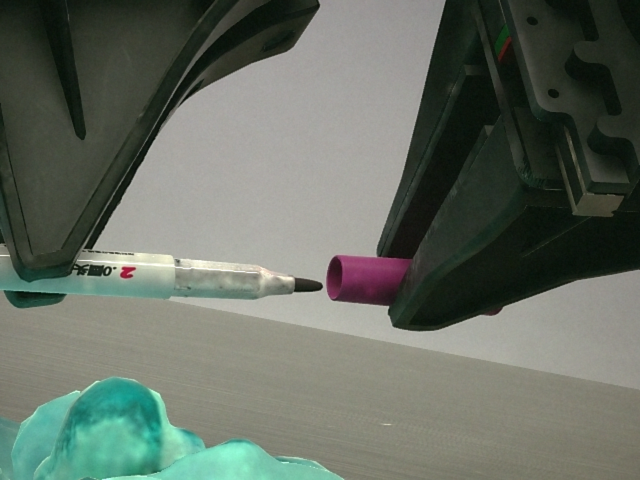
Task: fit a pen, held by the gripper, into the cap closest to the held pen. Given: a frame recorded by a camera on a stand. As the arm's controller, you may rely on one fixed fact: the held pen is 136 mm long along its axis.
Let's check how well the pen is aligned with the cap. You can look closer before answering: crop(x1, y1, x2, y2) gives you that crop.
crop(190, 200, 350, 360)
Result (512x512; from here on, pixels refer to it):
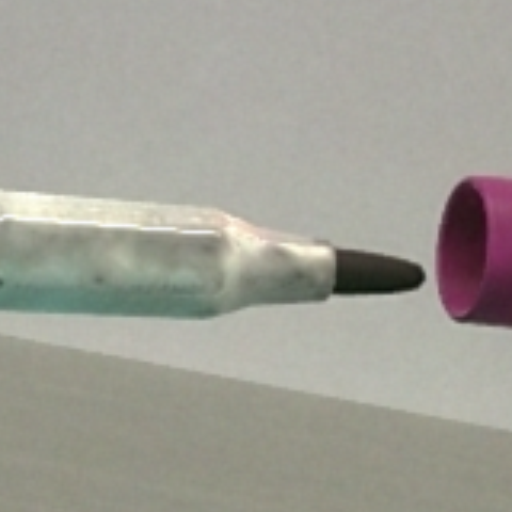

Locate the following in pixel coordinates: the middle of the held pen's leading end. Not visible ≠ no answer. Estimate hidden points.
(424, 277)

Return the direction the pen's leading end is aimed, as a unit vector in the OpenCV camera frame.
[0.95, 0.06, 0.31]

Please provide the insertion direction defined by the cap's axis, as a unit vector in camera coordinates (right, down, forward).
[0.93, 0.08, 0.36]

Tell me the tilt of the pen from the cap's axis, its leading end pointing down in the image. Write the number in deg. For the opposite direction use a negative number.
-1

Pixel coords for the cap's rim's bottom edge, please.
(457, 311)

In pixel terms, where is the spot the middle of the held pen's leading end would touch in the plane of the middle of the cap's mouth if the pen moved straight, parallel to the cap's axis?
(469, 280)

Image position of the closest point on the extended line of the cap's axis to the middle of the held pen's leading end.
(417, 245)

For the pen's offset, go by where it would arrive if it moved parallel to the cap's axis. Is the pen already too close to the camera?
Yes

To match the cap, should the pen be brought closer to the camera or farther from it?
Farther

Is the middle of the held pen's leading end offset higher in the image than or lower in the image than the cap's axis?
lower

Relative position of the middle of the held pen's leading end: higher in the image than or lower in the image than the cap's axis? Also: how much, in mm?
lower, 2.2 mm

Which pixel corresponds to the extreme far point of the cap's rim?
(439, 247)

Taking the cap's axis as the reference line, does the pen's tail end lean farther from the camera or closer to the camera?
farther

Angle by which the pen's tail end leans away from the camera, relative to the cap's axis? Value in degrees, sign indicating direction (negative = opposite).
3

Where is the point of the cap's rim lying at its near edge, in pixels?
(485, 250)

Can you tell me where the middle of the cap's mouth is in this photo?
(462, 249)
